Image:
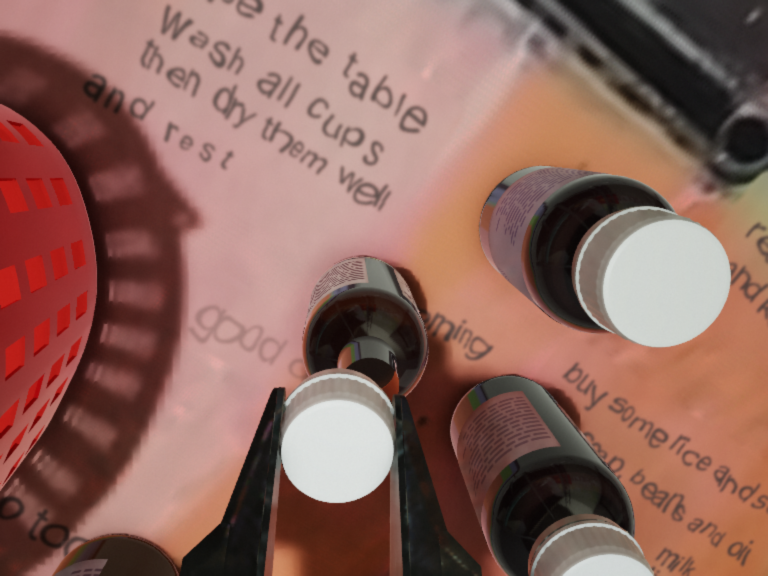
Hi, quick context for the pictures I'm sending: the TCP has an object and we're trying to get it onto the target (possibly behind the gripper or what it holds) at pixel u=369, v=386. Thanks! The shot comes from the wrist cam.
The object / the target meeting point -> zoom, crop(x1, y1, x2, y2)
crop(240, 250, 440, 450)
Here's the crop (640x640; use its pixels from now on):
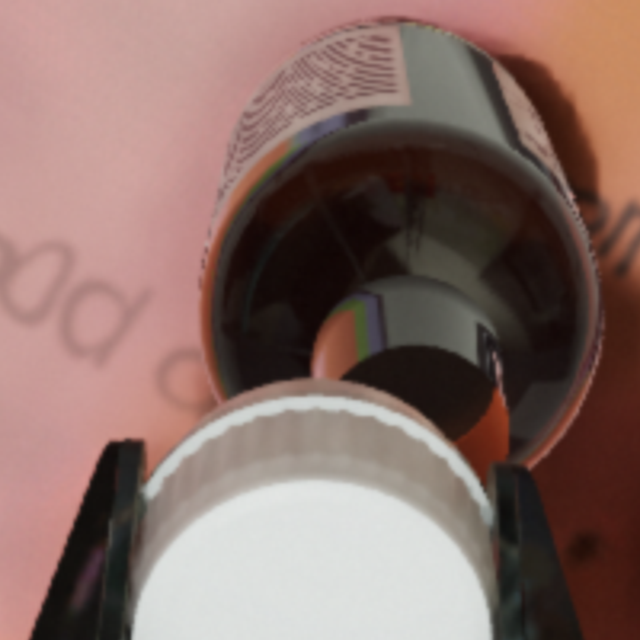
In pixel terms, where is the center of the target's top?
[413, 436]
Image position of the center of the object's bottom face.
[313, 535]
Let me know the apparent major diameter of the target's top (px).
192 px
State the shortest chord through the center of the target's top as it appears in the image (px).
178 px
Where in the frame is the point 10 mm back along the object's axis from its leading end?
[312, 607]
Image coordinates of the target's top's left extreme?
[316, 441]
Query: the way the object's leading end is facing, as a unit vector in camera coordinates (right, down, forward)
[-0.06, -0.23, 0.97]
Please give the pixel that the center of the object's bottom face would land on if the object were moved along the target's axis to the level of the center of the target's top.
[316, 396]
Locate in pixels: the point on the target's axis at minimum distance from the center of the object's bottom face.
[428, 580]
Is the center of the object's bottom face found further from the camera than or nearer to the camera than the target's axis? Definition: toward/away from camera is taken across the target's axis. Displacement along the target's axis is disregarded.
Nearer
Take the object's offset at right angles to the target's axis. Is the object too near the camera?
Yes
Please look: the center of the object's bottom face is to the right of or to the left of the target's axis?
Left
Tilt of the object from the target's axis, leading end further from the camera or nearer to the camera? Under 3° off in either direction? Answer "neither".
neither
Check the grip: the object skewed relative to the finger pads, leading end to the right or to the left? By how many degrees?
0°
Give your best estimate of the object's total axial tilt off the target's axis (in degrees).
1°
